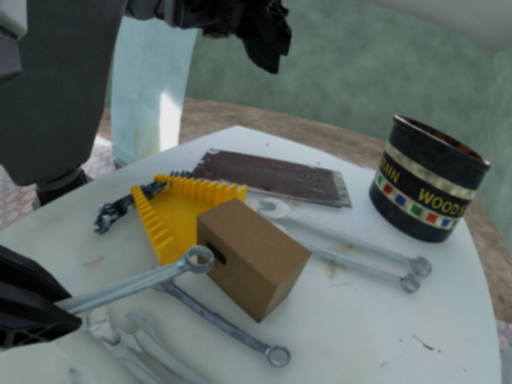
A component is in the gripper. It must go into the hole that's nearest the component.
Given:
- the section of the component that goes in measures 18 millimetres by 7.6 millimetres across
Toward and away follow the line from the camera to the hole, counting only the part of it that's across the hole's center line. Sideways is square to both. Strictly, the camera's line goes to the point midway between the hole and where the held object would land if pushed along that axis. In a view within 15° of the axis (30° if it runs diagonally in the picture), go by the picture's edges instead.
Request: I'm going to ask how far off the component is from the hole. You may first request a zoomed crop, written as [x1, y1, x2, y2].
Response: [120, 190, 270, 340]
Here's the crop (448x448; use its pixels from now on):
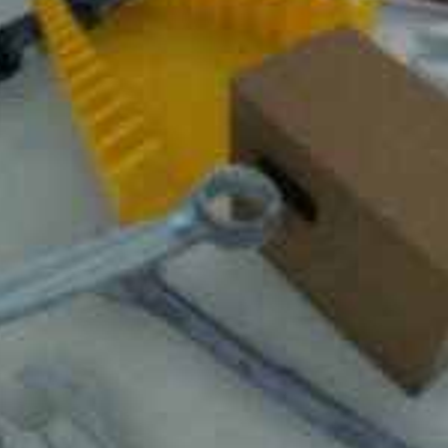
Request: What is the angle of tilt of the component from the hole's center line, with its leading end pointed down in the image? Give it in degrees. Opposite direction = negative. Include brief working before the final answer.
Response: Leading end at (272, 192)
50 mm back along its center line: (47, 281)
If it were straight, that would be at (62, 315)
The difference has a component of 36.0 px up in the image
At about 5.71 px/mm, that's 36.0 / 5.71 = 6.3 mm
Its rear end leans asin(6.3 / 50) = 7° that way, so its leading end points down in the image
Answer: 7
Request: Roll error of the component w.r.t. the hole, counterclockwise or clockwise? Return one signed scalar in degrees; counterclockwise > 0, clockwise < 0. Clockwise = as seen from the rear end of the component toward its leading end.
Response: -1
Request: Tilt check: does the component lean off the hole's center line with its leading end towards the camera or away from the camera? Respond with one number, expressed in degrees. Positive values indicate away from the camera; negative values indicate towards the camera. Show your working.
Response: If it were straight, the component would be seen about 66° from end-on
It's seen about 61° from end-on
Its rear end leans 66 - 61 = 5° towards the camera, so its leading end points away from the camera
Answer: 5
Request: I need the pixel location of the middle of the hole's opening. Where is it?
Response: (285, 187)
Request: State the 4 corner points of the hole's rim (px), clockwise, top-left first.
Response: (257, 146), (318, 203), (314, 229), (257, 172)
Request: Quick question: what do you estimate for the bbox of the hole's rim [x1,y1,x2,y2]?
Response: [257, 146, 318, 229]
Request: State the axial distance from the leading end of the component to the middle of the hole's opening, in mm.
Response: 3.1
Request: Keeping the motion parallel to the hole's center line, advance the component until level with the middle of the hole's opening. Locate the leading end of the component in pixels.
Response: (283, 186)
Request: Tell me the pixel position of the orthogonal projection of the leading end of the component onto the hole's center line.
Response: (274, 194)
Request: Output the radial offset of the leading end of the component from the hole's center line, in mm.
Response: 0.7
